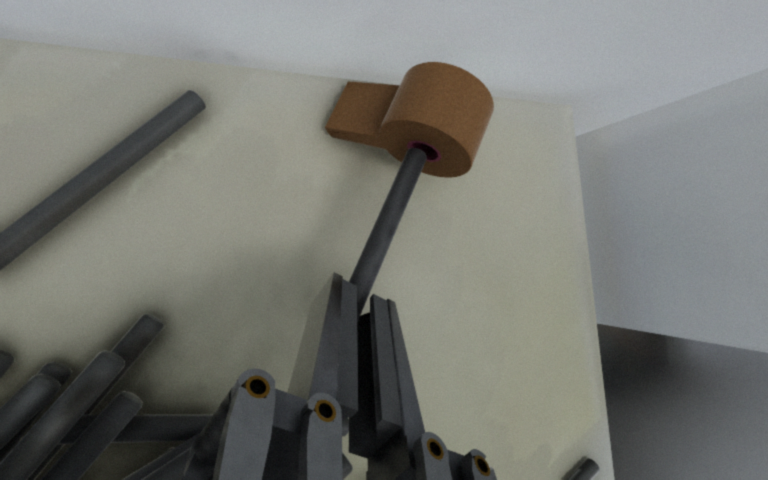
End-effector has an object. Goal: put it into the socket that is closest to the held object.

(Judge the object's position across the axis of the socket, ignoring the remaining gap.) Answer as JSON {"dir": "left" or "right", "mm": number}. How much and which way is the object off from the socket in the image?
{"dir": "left", "mm": 2.7}
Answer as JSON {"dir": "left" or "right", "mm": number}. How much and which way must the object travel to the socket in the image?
{"dir": "right", "mm": 2.7}
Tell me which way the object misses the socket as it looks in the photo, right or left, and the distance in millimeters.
Left, 2.7 millimeters
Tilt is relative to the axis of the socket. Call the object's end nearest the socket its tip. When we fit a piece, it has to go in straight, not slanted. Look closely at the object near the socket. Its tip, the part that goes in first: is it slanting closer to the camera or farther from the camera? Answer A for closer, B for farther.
B
